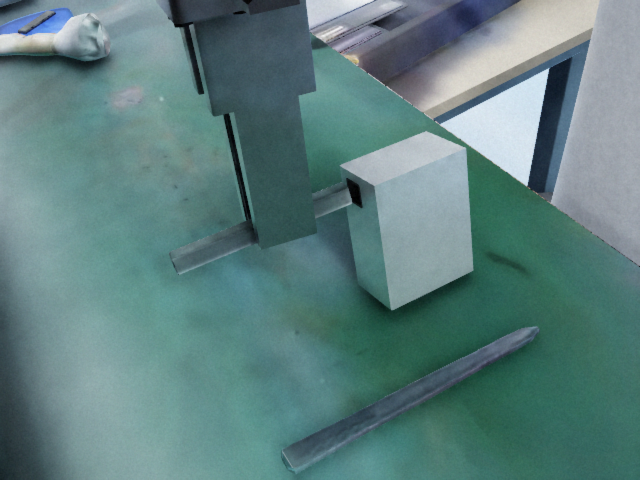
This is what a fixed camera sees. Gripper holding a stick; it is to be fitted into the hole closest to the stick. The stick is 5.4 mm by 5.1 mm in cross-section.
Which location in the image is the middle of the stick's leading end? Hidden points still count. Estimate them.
(347, 192)

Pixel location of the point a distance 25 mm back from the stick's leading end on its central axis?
(265, 226)

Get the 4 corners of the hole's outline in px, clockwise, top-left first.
(347, 180), (358, 186), (361, 206), (350, 199)

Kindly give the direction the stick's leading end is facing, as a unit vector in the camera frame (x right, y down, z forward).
[0.91, -0.38, 0.16]

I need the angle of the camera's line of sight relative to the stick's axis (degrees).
78

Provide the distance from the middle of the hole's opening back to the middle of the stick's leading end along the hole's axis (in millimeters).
1.1

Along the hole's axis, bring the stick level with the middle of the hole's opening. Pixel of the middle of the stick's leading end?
(350, 191)

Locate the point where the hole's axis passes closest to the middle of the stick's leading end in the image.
(351, 194)

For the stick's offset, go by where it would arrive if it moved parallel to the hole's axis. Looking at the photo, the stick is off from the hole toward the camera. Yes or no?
No

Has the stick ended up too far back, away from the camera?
Yes

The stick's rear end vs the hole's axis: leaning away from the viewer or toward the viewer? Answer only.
Away

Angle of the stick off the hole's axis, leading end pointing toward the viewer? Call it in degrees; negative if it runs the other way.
12

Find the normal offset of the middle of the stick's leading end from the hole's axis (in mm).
1.9
